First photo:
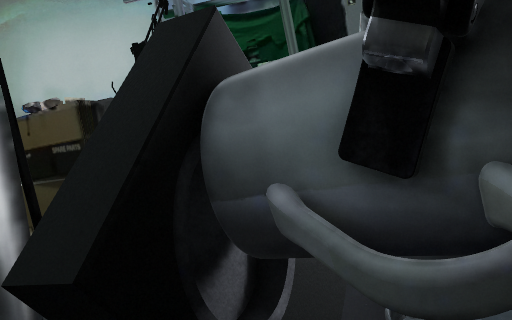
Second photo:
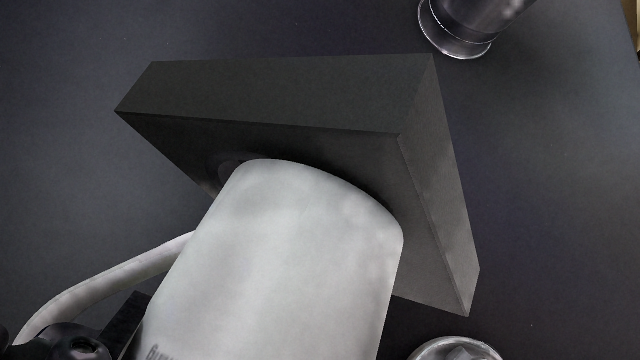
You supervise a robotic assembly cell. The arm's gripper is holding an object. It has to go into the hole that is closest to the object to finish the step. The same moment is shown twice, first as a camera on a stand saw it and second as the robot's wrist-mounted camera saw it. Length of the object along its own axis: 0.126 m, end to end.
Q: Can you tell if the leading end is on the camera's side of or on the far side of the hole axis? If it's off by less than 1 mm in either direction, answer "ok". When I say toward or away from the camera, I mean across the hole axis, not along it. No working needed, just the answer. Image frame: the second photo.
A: Camera's side
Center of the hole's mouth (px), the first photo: [244, 231]
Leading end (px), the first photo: [250, 167]
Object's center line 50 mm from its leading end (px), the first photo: [373, 146]
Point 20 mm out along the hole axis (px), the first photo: [290, 228]
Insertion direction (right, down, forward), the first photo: [-0.86, 0.13, 0.49]
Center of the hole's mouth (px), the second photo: [292, 208]
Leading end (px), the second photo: [318, 209]
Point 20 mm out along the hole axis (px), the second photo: [273, 248]
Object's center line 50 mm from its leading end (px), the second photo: [265, 335]
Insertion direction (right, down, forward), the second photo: [0.38, -0.83, 0.40]
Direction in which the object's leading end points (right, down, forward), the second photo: [0.36, -0.84, 0.41]
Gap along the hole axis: 3.4 mm
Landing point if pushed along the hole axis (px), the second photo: [321, 202]
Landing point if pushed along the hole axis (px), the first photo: [243, 168]
